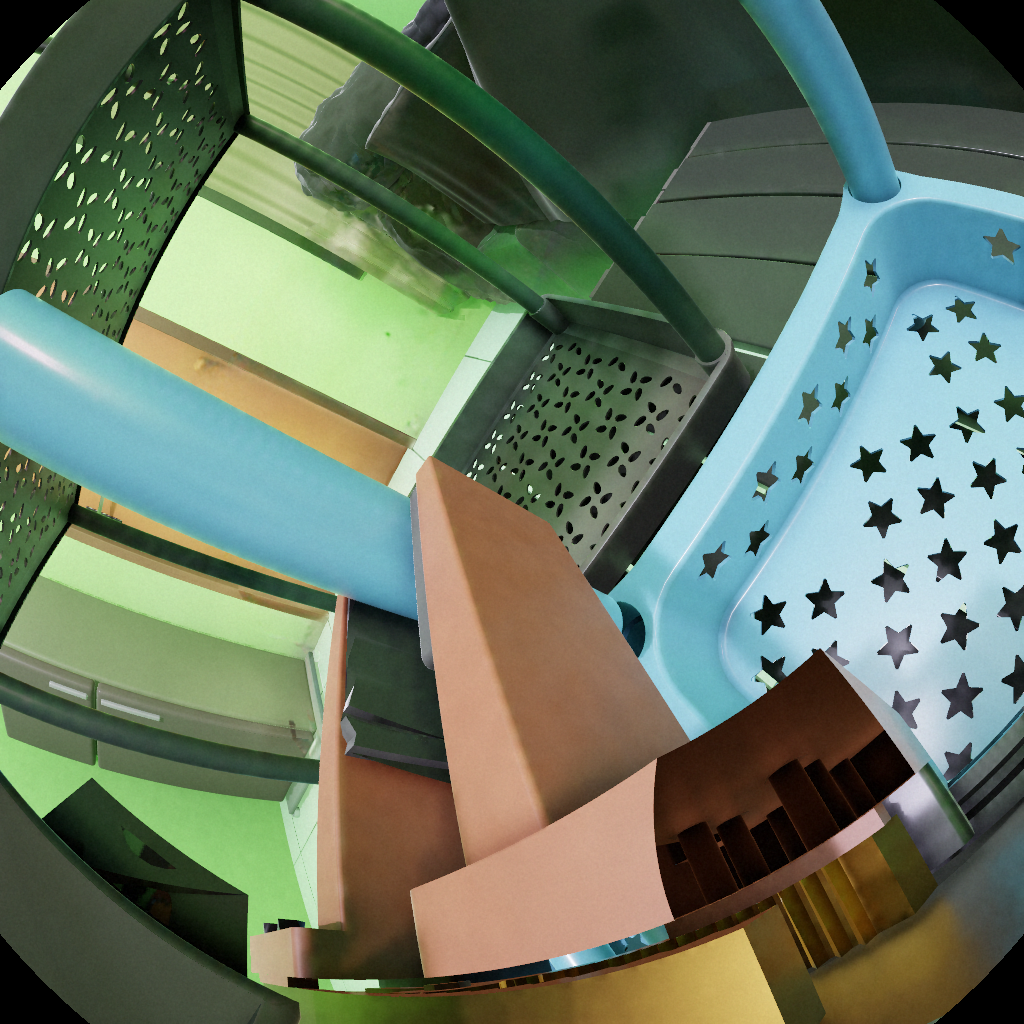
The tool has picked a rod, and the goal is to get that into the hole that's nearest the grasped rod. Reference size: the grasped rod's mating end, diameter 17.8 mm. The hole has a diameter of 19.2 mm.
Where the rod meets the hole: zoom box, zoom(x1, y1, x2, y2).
zoom(390, 450, 760, 820)
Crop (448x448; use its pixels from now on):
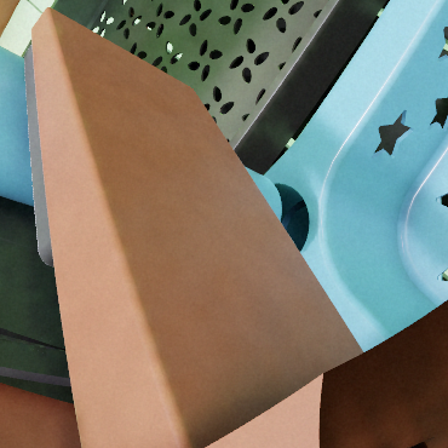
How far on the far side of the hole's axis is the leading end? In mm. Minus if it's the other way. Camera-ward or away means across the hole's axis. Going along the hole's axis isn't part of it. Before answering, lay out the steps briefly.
Leading end at [248, 218], hole at [270, 226]
Gap along the axis ≈ 14.1 mm
Pushed straight in, it lands at [287, 227]
Its miss has a component of 16.8 px toward the camera
Scale that way ≈ 3.74 px/mm
Offset = 16.8 / 3.74 = 4.5 mm
=> -4.5
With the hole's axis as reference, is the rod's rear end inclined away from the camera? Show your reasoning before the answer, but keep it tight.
Leading end at [248, 218]
30 mm back along its center line: [130, 175]
If it were straight, that would be at [133, 187]
The difference has a component of 7.2 px away from the camera
At about 3.97 px/mm, that's 7.2 / 3.97 = 1.8 mm
Its rear end leans asin(1.8 / 30) = 3° that way, so its leading end points toward the camera
=> yes
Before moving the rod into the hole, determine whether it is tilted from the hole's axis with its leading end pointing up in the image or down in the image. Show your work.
Leading end at [248, 218]
30 mm back along its center line: [130, 175]
If it were straight, that would be at [133, 187]
The difference has a component of 11.6 px up in the image
At about 6.25 px/mm, that's 11.6 / 6.25 = 1.9 mm
Its rear end leans asin(1.9 / 30) = 4° that way, so its leading end points down in the image
=> down
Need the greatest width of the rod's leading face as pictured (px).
90 px
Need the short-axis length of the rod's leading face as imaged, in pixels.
66 px
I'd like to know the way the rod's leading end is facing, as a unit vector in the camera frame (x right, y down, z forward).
[0.75, 0.39, 0.54]
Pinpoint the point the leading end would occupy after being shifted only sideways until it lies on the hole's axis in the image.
[230, 217]
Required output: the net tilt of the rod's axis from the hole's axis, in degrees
5°
